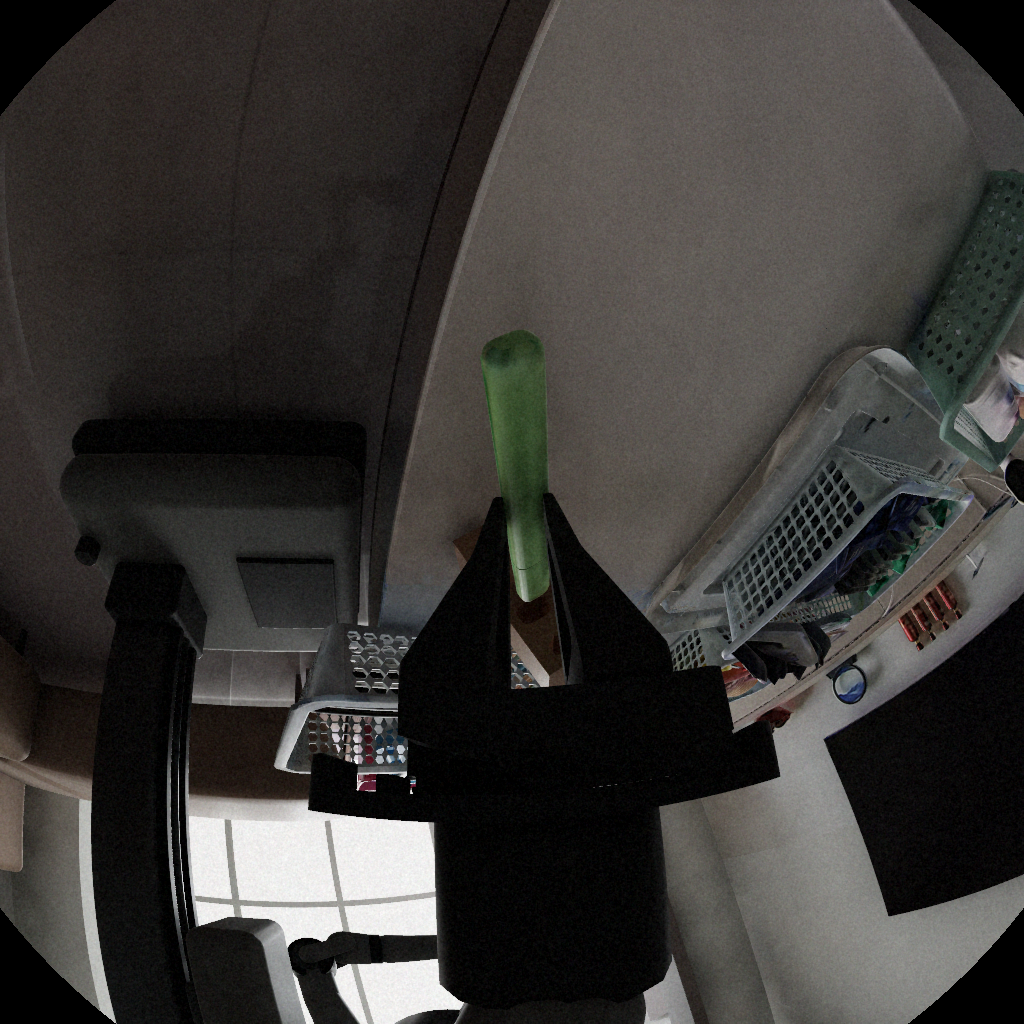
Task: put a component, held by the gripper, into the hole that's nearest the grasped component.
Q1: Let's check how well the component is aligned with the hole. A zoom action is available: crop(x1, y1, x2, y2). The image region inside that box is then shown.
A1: crop(460, 520, 620, 680)
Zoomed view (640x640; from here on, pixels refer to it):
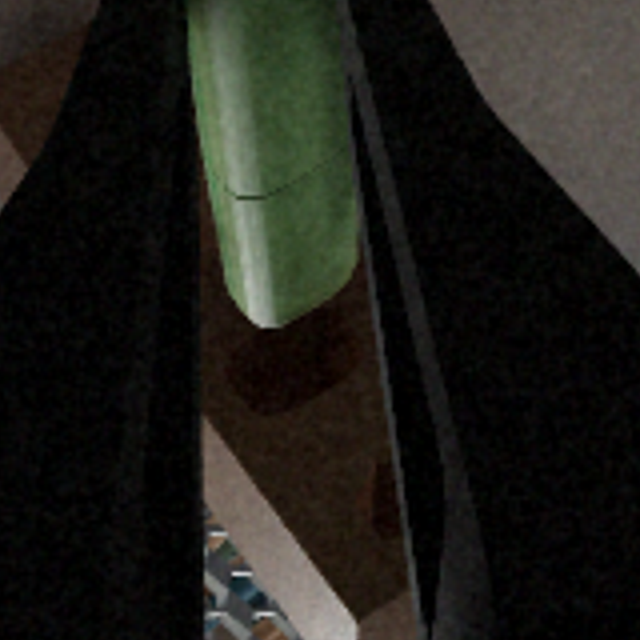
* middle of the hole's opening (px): (294, 360)
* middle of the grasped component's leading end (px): (292, 285)
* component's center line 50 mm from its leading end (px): (275, 76)
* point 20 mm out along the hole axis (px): (291, 284)
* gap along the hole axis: 19.7 mm
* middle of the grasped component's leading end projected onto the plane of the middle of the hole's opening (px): (295, 360)
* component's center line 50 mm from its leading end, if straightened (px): (282, 35)
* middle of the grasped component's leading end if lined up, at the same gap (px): (291, 285)
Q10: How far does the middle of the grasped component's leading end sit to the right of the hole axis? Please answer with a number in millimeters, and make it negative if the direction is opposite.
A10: +0.2
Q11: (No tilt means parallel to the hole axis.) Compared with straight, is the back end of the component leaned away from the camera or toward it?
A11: Toward the camera
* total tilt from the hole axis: 6°
